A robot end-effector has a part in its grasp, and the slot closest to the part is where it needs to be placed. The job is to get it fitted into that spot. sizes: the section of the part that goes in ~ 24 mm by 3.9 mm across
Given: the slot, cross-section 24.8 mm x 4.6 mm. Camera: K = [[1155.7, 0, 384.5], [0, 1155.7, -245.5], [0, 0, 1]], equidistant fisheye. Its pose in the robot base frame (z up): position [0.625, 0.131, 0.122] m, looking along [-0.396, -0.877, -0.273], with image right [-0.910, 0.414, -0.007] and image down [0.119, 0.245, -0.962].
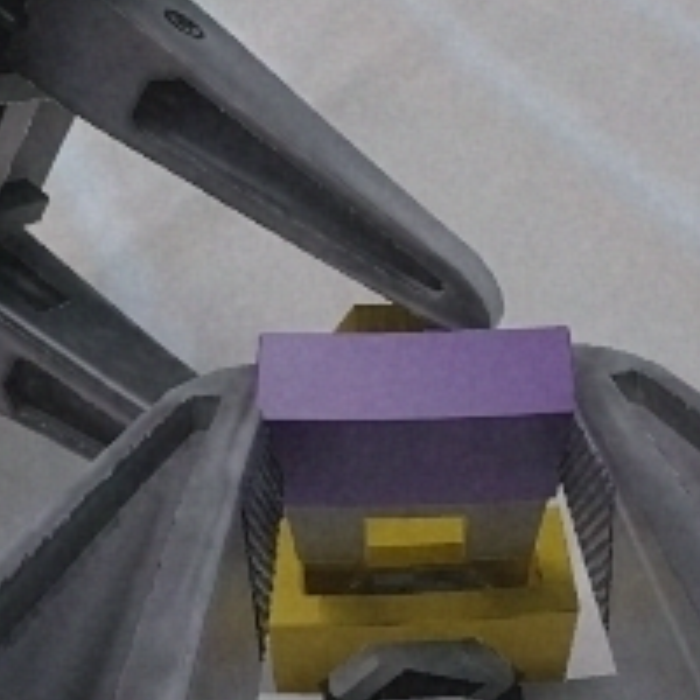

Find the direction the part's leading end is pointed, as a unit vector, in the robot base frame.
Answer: [-0.12, -0.23, -0.96]

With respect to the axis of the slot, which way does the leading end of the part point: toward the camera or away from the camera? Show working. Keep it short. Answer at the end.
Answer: Leading end at [415, 554]
30 mm back along its center line: [415, 441]
If it were straight, that would be at [418, 368]
The difference has a component of 65.5 px toward the camera
At about 8.27 px/mm, that's 65.5 / 8.27 = 7.9 mm
Its rear end leans asin(7.9 / 30) = 15° that way, so its leading end points away from the camera
Final answer: away

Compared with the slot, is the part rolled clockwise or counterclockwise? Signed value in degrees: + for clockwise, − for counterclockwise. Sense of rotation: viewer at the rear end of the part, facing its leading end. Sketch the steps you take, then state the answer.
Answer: Across its leading end, its midline runs from [306, 554] to [523, 549]
Matched to the slot, that would run from [306, 558] to [523, 546]
So it's rolled about 2° clockwise
Final answer: 2

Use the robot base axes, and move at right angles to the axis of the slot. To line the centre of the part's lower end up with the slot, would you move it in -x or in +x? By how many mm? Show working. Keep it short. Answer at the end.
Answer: Move right ≈ 0.4 mm, along [-0.90, 0.45, 0.00]
Move away from the camera ≈ -0.3 mm, along [-0.45, -0.90, 0.00]
x: 0.4 × -0.9 + -0.3 × -0.45 = -0.2 mm
Final answer: -x, 0.2 mm

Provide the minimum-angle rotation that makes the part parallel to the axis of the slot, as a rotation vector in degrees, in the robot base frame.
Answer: [14, -7, 0]

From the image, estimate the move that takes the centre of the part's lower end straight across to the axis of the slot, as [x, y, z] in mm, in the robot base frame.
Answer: [-0.3, 0.5, 0.0]
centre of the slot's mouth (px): [419, 568]
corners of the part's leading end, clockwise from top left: [307, 543], [523, 538], [524, 560], [306, 566]
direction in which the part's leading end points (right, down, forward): [0.02, 0.86, 0.52]
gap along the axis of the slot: 2.4 mm
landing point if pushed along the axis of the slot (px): [415, 566]
